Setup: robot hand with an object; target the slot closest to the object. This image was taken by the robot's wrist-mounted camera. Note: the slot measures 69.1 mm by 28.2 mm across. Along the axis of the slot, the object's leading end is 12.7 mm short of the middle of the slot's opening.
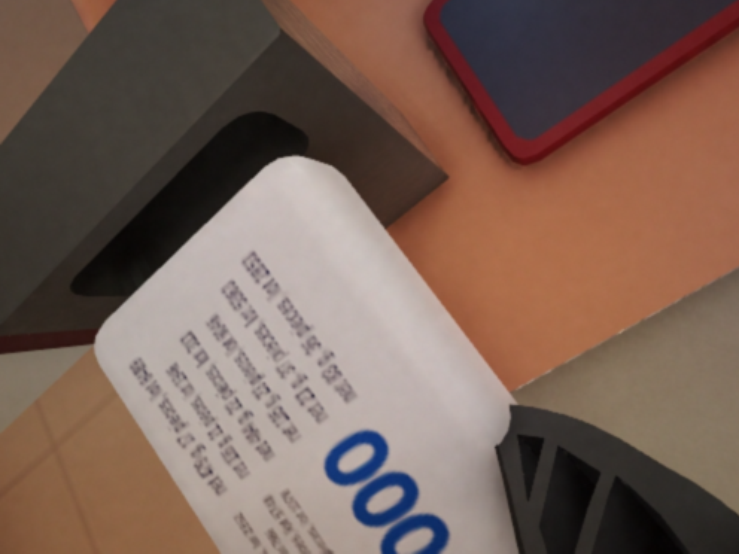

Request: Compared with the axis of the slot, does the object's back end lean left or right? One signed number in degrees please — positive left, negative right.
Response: -6
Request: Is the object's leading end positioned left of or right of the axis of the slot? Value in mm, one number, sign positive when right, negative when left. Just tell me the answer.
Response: -0.3
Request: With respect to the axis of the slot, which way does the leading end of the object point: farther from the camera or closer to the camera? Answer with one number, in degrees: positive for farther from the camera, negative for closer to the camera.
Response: -7
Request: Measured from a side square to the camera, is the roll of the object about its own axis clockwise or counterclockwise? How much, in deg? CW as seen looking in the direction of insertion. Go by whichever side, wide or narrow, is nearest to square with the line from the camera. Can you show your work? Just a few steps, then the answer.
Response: Across its leading end, its midline runs from (123, 322) to (300, 154)
Square to the camera, that would run from (75, 324) to (316, 177)
So it's rolled about 32° counterclockwise
=> Counterclockwise, 32 degrees
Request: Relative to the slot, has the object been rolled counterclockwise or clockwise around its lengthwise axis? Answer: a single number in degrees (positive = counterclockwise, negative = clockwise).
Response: 0
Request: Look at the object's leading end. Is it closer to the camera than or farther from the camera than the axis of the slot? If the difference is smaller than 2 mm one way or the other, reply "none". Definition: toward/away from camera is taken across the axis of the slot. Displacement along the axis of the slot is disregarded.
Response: Closer
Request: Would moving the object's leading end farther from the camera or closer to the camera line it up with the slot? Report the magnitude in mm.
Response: Farther, 7.9 mm
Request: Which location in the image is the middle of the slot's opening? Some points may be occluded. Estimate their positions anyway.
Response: (191, 216)
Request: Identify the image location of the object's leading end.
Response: (205, 245)
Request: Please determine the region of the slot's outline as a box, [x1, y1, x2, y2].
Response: [70, 111, 307, 296]
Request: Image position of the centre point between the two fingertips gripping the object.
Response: (401, 496)
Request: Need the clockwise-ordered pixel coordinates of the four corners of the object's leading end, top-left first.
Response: (87, 330), (276, 146), (319, 161), (154, 315)
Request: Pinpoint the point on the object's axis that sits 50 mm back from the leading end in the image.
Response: (335, 430)
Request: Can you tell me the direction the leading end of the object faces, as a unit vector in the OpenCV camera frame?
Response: [-0.60, -0.79, 0.12]
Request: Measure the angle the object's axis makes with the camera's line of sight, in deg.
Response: 69 degrees
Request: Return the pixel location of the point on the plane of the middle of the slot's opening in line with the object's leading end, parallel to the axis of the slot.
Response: (181, 201)
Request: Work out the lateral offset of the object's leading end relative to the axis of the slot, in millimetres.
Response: 7.9 mm
